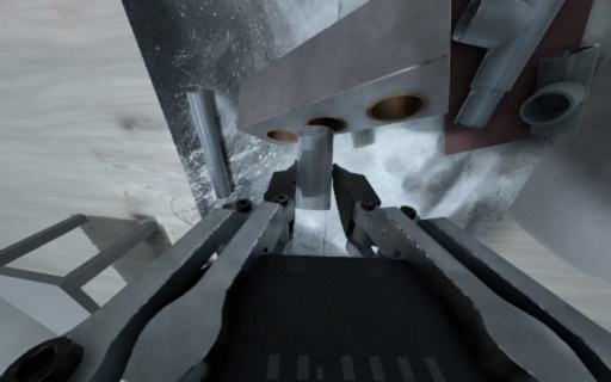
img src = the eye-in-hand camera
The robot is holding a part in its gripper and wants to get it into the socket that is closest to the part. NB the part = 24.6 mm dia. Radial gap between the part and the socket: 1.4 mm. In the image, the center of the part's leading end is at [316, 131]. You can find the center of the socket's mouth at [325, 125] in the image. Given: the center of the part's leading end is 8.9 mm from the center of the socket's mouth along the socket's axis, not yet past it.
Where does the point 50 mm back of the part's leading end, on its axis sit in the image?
[312, 203]
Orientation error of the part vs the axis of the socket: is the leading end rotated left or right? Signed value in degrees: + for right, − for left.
-1
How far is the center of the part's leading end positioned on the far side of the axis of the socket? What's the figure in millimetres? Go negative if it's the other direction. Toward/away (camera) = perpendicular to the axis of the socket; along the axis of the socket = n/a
-10.0
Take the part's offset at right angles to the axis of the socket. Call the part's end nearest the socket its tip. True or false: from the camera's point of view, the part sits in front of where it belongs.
True
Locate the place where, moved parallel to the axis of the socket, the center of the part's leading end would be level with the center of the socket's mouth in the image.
[316, 119]
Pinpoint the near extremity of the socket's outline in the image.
[326, 117]
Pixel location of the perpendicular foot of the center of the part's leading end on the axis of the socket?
[325, 137]
